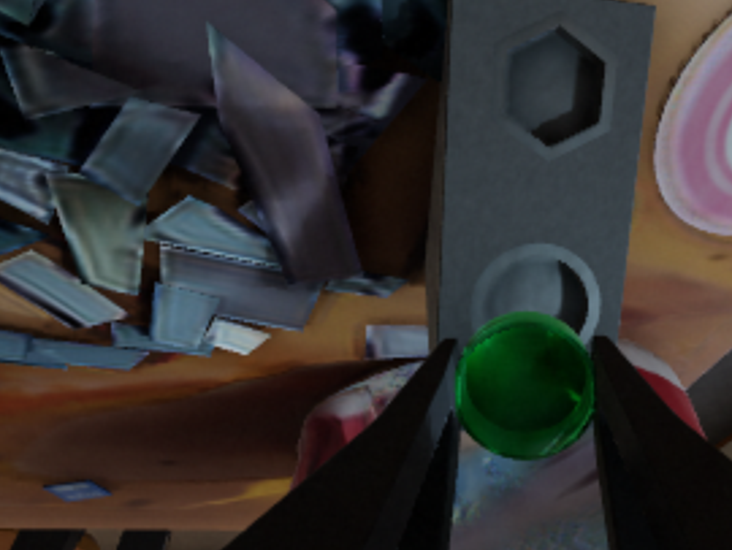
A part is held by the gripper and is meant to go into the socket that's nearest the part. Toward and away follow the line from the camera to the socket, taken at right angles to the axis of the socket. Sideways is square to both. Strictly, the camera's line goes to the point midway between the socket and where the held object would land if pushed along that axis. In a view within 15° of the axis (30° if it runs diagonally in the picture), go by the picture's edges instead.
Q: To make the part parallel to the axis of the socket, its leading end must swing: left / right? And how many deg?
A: 8° left

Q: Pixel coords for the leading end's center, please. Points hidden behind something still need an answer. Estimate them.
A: [525, 373]

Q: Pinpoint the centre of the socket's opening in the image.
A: [536, 309]

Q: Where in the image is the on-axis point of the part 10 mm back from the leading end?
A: [525, 391]

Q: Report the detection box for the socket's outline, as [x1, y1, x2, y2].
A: [482, 256, 588, 359]

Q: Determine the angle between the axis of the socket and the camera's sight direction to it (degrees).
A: 20

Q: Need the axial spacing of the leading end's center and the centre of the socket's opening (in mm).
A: 32.8

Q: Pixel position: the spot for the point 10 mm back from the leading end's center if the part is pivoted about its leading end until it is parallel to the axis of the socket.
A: [534, 393]

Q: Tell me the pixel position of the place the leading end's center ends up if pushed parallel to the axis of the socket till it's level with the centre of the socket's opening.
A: [503, 327]
